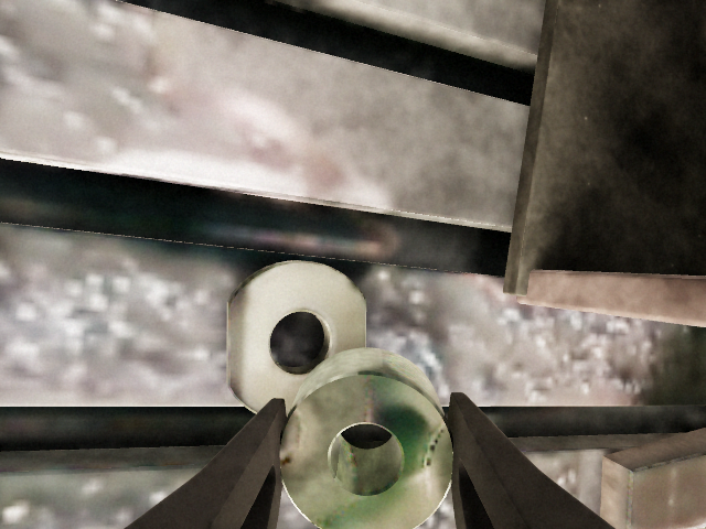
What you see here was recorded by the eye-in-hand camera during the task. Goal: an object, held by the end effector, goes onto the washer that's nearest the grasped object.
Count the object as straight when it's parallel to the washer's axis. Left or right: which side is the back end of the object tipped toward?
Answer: Left
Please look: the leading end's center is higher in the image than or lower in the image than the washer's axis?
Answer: lower
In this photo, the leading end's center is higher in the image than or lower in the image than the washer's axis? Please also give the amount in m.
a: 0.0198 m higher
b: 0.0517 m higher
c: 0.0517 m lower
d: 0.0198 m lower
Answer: d
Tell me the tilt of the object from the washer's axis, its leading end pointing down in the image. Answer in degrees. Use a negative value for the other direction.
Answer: -3.8
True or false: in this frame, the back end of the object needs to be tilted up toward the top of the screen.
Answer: True
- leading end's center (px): [366, 419]
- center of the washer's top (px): [301, 342]
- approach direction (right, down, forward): [-0.32, -0.02, 0.95]
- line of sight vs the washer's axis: 16.0 degrees
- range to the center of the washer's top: 13.0 cm
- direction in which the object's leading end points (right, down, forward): [0.04, -0.09, 1.00]
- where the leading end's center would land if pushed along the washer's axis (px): [352, 405]
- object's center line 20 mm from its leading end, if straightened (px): [396, 450]
